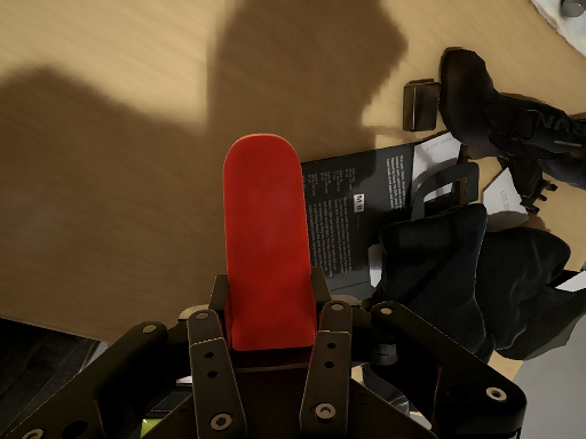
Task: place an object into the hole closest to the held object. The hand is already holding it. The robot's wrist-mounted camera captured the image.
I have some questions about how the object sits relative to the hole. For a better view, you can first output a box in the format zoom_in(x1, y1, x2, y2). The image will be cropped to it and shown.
zoom_in(100, 60, 440, 400)
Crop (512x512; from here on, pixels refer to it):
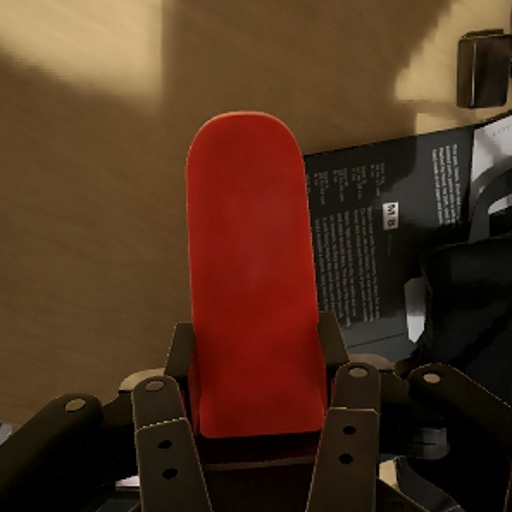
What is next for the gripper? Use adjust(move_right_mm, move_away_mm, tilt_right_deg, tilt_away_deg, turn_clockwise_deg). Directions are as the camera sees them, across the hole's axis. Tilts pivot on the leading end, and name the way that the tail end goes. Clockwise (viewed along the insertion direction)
adjust(0.2, -3.1, 0, 0, -18)
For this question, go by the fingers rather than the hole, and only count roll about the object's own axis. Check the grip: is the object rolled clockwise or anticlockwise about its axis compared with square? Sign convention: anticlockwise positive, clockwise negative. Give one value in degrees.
-1
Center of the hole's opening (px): (264, 437)
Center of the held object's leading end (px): (262, 420)
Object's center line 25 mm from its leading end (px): (258, 357)
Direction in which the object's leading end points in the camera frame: [0.04, 0.95, 0.32]
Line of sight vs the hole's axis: 53°
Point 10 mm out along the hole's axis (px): (262, 412)
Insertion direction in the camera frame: [0.03, 0.95, 0.31]
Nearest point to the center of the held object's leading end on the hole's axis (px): (263, 425)
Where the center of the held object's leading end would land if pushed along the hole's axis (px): (263, 431)
